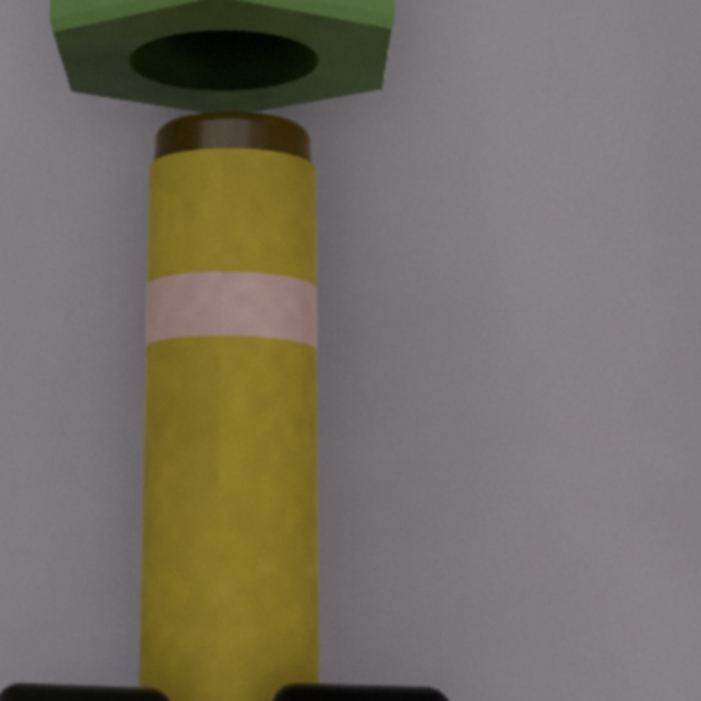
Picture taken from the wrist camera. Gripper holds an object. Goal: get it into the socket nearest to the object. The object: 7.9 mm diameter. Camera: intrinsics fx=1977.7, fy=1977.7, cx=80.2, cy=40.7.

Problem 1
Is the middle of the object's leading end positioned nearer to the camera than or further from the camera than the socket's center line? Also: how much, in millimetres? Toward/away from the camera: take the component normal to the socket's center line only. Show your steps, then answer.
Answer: Leading end at (232,129), socket at (223,61)
Gap along the axis ≈ 2.7 mm
Pushed straight in, it lands at (232,76)
Its miss has a component of 14.6 px further from the camera
Scale that way ≈ 6.67 px/mm
Offset = 14.6 / 6.67 = 2.2 mm
Answer: Further, 2.2 mm
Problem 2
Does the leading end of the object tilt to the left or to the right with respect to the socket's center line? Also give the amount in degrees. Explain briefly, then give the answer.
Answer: Leading end at (232,129)
20 mm back along its center line: (229,562)
If it were straight, that would be at (233,561)
The difference has a component of 4.0 px to the left
At about 22.56 px/mm, that's 4.0 / 22.56 = 0.2 mm
Its tail end leans asin(0.2 / 20) = 1° that way, so its leading end points to the right
Answer: Right, 1°
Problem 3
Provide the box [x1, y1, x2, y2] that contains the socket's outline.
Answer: [129, 30, 318, 90]
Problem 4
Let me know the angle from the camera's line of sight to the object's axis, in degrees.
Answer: 75°
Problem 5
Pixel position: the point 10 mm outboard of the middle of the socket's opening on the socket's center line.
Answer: (223,270)
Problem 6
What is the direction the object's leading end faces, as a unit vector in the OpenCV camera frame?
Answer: [0.03, -0.95, 0.31]
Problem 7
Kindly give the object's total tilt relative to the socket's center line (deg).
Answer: 1°
